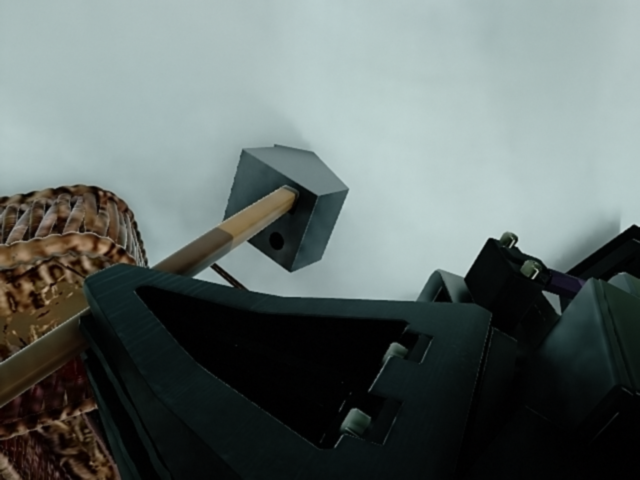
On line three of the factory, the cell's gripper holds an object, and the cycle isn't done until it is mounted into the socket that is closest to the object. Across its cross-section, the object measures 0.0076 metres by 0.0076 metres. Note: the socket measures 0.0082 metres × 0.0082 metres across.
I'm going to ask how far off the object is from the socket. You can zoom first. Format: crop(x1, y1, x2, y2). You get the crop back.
crop(210, 140, 310, 240)
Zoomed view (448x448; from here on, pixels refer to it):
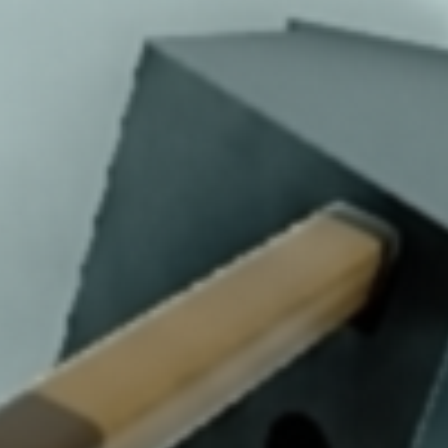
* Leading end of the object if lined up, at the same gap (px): (346, 285)
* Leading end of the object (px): (359, 247)

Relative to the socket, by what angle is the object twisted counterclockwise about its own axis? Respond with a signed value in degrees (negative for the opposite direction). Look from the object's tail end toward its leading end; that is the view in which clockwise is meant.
0
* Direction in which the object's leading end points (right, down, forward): [0.32, -0.34, 0.89]

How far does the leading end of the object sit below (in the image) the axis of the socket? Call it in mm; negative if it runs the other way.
-3.2
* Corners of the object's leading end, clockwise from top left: (336, 194), (407, 228), (382, 299), (312, 265)
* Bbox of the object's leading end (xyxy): [312, 194, 407, 299]

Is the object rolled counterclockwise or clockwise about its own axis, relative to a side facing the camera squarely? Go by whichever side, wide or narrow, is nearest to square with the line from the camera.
Counterclockwise
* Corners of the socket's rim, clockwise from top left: (337, 225), (401, 265), (375, 341), (312, 300)

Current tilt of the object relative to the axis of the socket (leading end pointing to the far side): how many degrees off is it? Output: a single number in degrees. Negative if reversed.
13

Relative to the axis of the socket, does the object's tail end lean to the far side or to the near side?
Near side
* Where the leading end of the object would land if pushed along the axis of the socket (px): (368, 245)
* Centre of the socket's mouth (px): (356, 283)

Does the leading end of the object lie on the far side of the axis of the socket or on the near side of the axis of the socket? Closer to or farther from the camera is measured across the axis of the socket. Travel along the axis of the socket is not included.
Near side

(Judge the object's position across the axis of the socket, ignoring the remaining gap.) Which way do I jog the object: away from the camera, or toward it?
away
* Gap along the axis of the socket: 1.4 mm
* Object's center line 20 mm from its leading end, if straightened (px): (217, 276)

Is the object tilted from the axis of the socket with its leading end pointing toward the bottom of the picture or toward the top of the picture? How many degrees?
10° up

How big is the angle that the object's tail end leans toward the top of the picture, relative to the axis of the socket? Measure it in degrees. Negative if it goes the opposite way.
-10
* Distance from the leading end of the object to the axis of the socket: 4.0 mm
